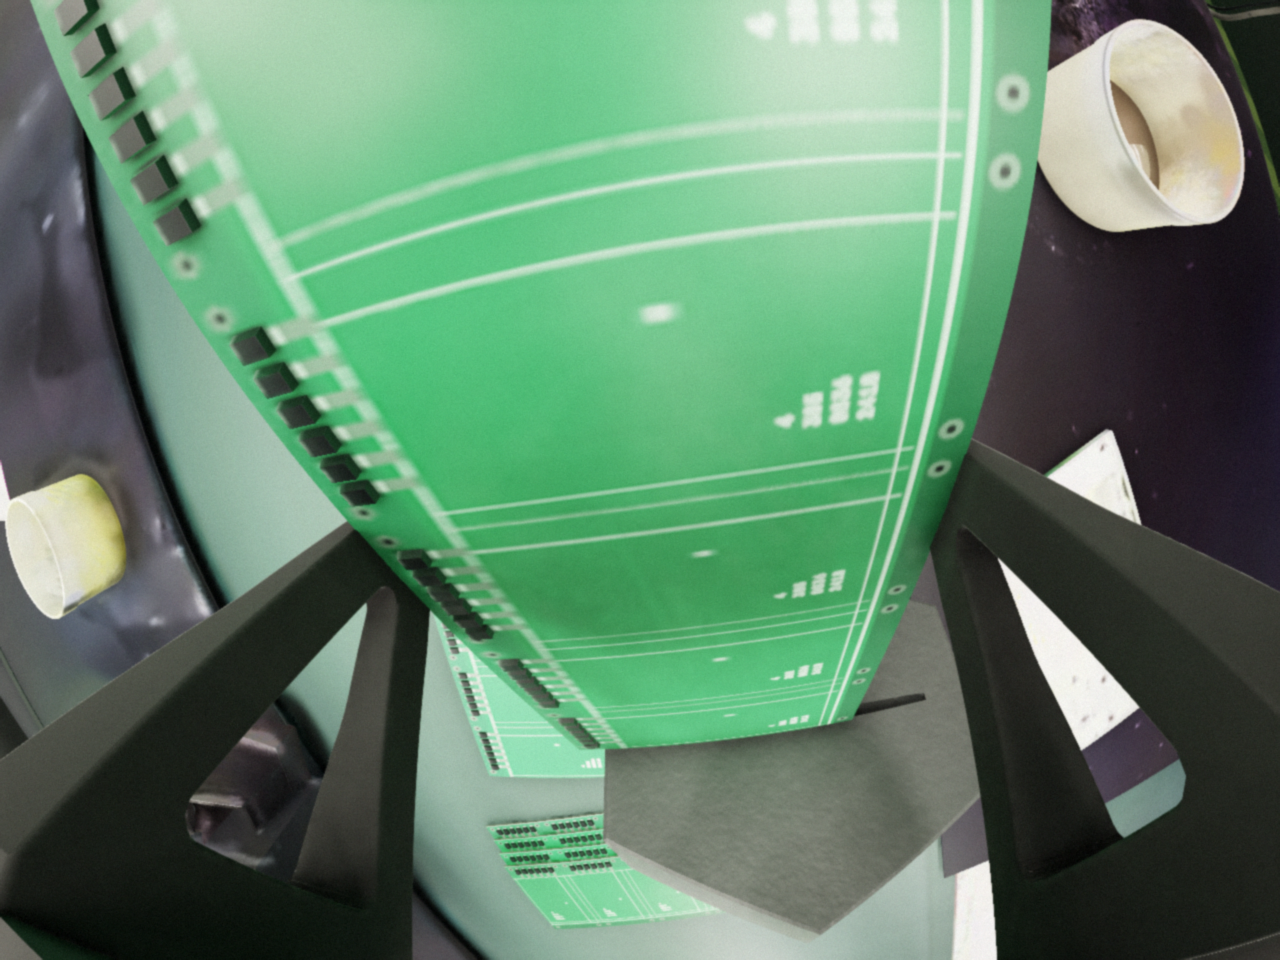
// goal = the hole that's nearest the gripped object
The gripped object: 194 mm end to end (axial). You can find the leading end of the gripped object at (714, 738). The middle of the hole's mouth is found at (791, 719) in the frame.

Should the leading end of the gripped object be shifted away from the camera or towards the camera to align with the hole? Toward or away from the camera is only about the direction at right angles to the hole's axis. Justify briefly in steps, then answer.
Leading end at (714, 738), hole at (791, 719)
Gap along the axis ≈ 1.2 mm
Pushed straight in, it lands at (714, 739)
Its miss has a component of 16.2 px towards the camera
Scale that way ≈ 3.06 px/mm
Offset = 16.2 / 3.06 = 5.3 mm
Answer: Away

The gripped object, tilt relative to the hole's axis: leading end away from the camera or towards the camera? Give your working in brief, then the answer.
If it were straight, the gripped object would be seen about 23° from end-on
It's seen about 15° from end-on
Its tail end leans 23 - 15 = 8° towards the camera, so its leading end points away from the camera
Answer: Away

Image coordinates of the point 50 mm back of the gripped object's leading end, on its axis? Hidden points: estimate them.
(699, 681)

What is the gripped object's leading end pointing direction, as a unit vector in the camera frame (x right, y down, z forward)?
[0.18, 0.63, 0.76]

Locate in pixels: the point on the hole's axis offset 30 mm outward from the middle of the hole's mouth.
(796, 670)
